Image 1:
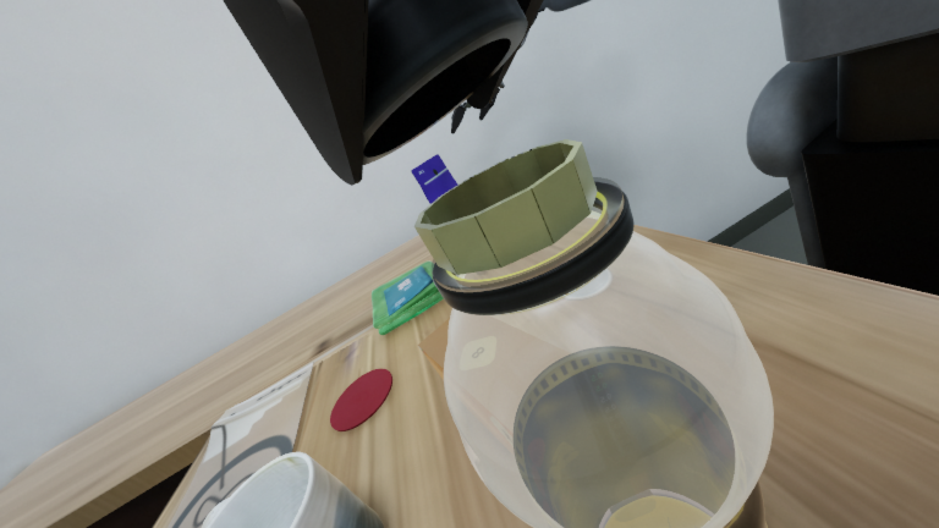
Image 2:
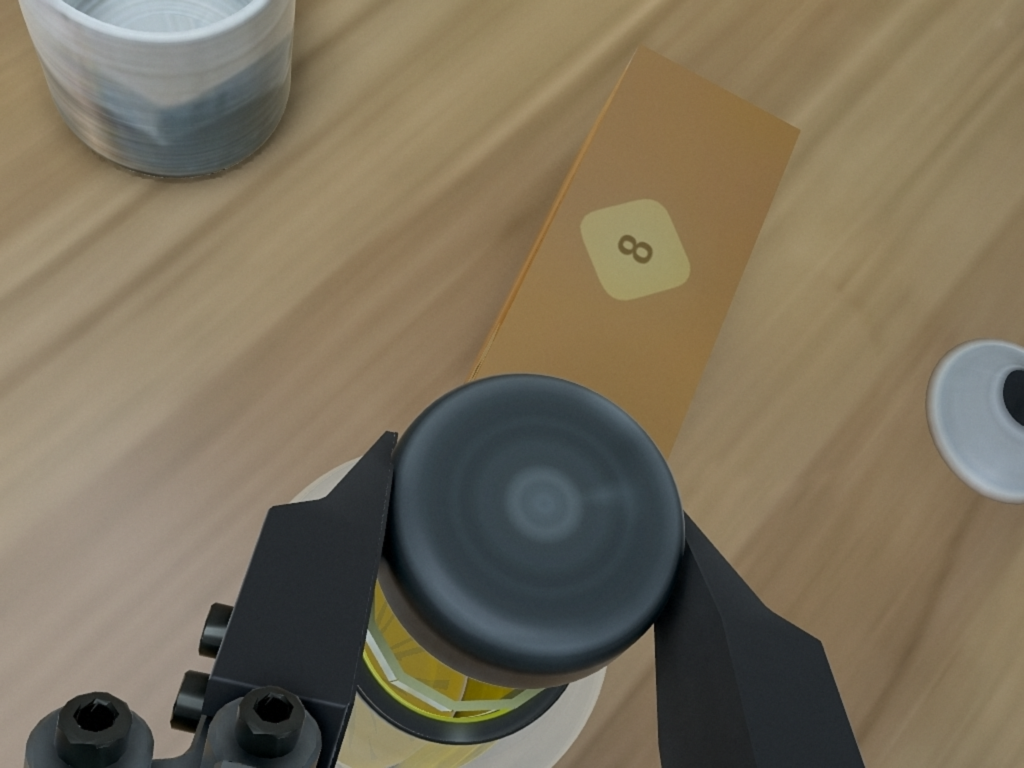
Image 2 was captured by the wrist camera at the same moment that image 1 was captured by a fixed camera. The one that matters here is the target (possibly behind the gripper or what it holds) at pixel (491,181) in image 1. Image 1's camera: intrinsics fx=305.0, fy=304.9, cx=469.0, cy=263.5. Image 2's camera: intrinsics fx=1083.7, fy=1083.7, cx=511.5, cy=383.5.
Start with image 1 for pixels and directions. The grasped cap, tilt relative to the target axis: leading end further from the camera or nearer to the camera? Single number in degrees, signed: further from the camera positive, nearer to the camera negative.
-6.0
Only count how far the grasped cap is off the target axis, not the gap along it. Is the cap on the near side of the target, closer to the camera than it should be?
No
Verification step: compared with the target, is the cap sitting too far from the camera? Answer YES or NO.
YES
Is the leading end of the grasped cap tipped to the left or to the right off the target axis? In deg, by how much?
Right, 7.8 deg
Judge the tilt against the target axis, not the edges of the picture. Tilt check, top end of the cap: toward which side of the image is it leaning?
Left
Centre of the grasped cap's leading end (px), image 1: (435,105)
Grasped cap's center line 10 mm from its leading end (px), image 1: (403,54)
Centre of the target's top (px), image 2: (481,590)
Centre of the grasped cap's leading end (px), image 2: (519,537)
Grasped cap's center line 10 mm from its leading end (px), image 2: (537,512)
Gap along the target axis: 17.2 mm
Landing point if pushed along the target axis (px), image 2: (493,554)
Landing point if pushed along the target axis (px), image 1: (474,185)
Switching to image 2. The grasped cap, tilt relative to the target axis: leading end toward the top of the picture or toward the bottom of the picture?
Down
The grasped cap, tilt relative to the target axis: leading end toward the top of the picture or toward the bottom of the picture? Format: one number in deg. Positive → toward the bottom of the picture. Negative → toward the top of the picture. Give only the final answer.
9.8
